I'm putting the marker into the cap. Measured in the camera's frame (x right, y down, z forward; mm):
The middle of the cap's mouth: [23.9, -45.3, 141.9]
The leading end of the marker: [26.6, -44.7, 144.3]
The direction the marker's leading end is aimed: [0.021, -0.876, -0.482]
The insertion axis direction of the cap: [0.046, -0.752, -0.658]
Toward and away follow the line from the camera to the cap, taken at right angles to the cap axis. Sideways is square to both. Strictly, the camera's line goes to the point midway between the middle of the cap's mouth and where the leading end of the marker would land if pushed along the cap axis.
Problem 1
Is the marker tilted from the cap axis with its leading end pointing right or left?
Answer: Left
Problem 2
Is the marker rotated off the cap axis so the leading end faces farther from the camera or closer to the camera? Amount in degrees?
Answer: Farther, 11.9°
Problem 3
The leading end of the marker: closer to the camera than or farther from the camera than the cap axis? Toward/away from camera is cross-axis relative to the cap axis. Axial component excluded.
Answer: Farther
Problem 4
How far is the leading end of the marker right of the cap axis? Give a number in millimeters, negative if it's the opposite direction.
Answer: 2.5
